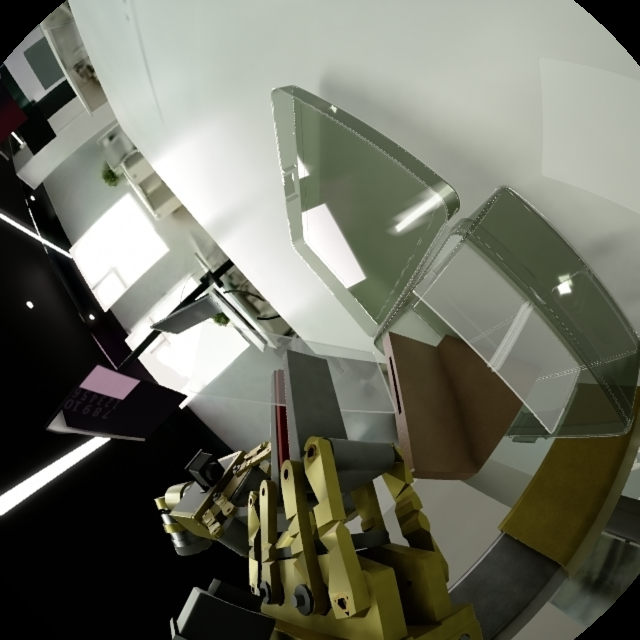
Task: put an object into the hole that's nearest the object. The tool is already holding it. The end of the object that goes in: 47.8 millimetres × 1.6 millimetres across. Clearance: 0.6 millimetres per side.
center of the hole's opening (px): [394, 382]
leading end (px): [384, 380]
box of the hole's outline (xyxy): [389, 355, 401, 414]
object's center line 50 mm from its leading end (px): [309, 371]
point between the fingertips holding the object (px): [299, 372]
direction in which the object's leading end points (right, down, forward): [0.91, 0.20, 0.36]
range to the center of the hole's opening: 18.4 cm
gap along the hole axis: 9 mm
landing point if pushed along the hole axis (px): [396, 383]

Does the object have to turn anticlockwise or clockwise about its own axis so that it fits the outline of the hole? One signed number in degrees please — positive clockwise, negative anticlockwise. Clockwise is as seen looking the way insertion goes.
-0.5

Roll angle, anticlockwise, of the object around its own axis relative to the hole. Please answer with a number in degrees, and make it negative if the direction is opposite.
-0.5

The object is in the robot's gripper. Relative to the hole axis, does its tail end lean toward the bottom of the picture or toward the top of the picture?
down

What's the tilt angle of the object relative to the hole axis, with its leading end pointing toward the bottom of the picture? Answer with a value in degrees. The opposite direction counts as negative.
-6.7

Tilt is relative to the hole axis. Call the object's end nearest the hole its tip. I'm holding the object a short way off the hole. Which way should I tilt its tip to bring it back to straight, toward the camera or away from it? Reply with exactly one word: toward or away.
toward
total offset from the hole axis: 2 mm
